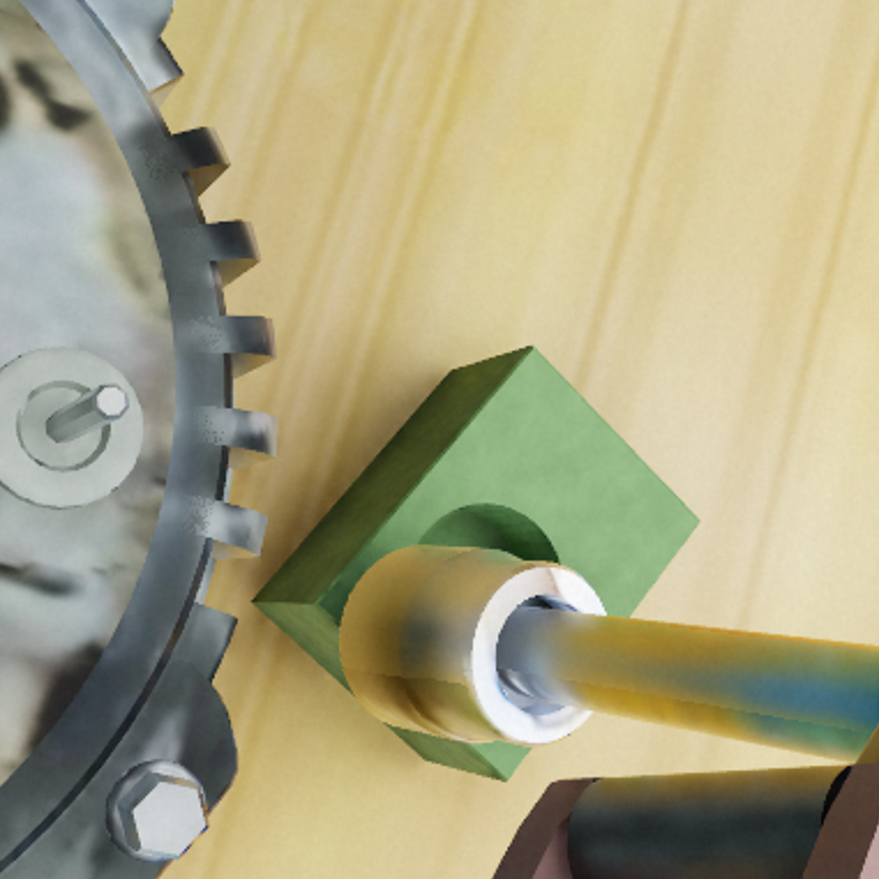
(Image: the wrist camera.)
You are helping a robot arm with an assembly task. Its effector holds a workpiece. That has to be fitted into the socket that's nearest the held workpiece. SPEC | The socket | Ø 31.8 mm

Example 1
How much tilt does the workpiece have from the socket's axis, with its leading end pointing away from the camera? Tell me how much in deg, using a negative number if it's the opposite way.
-10

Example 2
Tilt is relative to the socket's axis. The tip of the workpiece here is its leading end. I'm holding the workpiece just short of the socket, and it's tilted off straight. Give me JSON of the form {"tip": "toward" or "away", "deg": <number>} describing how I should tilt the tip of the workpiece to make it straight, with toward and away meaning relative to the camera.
{"tip": "away", "deg": 10}

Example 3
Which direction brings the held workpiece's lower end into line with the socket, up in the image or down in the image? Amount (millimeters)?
Up, 8.3 mm

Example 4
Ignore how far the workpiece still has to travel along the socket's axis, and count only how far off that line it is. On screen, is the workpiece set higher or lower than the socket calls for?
lower

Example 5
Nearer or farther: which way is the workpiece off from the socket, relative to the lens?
Nearer

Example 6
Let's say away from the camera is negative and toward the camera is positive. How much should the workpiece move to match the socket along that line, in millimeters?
-18.1 mm

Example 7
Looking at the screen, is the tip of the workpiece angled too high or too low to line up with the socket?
Too high

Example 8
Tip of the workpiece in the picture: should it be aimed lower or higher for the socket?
lower
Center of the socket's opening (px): [486, 591]
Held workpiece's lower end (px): [416, 636]
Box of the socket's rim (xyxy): [404, 503, 563, 679]
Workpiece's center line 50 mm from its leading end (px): [603, 662]
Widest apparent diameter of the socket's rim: 177 px
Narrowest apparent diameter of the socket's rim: 159 px
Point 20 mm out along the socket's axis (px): [536, 591]
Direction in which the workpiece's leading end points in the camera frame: [-0.59, 0.03, 0.81]
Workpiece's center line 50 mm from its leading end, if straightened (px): [552, 647]
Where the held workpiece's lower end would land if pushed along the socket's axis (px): [390, 634]
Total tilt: 10°
